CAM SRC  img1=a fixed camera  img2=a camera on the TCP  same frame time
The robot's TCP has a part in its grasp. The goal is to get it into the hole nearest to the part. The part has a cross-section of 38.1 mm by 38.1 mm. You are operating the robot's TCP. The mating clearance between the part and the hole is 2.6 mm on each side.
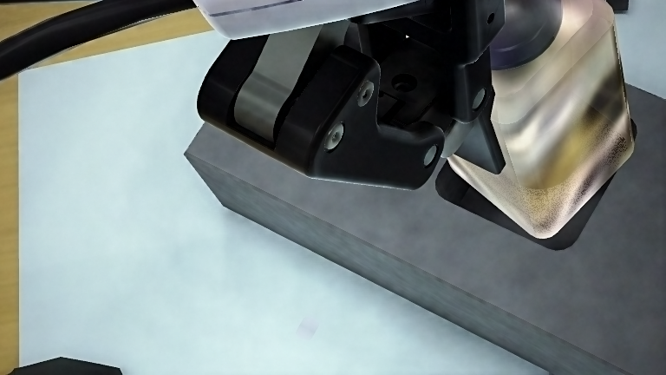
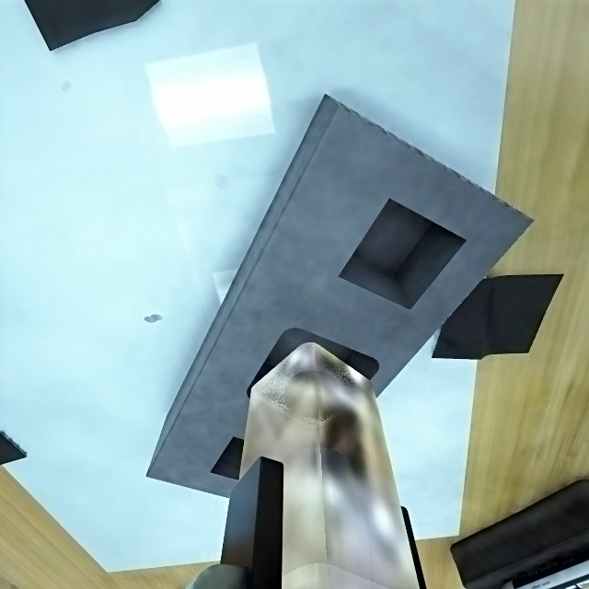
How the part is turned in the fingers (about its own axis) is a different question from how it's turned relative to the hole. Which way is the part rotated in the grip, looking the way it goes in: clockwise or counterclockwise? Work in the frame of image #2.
clockwise
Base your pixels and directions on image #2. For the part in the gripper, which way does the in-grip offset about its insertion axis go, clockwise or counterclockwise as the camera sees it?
clockwise
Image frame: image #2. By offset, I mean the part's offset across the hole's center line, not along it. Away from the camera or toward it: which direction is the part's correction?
Toward the camera.
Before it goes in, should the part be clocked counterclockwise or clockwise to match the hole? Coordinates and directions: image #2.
counterclockwise
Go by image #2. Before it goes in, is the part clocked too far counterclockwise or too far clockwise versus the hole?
clockwise
